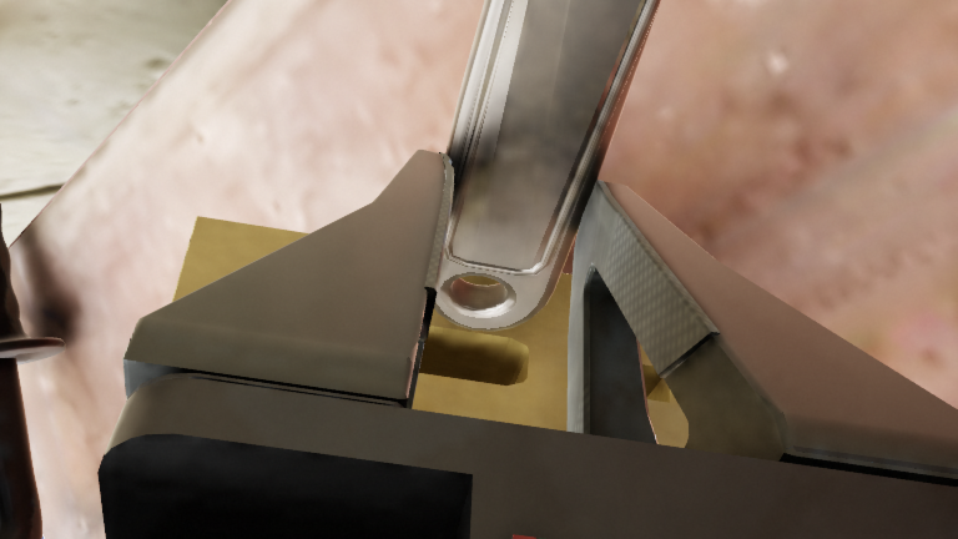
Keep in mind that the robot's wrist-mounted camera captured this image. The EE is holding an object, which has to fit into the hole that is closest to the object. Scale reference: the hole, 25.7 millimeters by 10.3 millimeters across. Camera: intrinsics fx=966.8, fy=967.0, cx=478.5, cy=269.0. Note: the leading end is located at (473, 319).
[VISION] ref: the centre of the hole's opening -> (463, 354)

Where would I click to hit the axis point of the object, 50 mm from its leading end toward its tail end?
(533, 129)

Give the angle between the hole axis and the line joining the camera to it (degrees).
25.2°

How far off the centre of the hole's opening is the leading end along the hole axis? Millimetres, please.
11.2 mm

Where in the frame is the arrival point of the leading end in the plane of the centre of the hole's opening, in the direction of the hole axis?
(466, 344)

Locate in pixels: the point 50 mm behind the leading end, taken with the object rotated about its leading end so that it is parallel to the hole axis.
(521, 161)

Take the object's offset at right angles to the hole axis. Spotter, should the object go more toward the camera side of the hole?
Yes

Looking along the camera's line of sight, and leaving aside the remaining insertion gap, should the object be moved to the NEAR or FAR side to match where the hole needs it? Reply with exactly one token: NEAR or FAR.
NEAR

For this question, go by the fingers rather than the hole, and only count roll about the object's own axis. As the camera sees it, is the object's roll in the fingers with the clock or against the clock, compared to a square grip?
with the clock

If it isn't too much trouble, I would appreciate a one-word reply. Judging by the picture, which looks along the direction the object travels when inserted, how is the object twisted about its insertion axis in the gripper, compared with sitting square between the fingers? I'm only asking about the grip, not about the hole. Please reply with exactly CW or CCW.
CW

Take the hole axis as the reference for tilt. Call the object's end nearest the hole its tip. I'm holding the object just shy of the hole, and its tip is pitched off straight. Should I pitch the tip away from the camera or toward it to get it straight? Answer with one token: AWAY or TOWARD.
AWAY

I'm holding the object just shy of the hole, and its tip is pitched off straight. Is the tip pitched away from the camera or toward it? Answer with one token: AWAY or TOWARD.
TOWARD

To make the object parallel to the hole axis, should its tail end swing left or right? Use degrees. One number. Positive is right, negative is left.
-0.4
